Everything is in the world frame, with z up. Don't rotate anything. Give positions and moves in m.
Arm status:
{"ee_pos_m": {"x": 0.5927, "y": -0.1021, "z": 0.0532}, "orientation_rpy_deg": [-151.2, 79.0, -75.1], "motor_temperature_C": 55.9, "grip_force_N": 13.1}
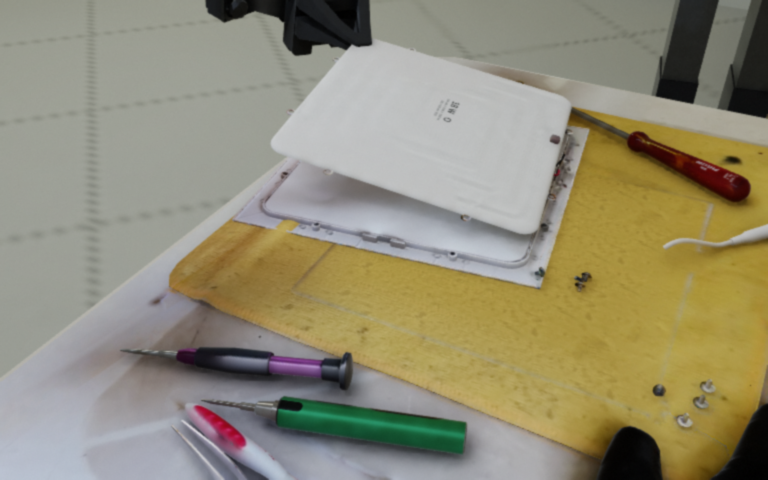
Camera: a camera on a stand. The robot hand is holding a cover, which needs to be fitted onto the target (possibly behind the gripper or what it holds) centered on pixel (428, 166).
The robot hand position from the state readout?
{"x": 0.5927, "y": -0.1021, "z": 0.0532}
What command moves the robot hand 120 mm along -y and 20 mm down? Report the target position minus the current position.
{"x": 0.0000, "y": -0.1200, "z": -0.0200}
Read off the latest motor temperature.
55.9 C
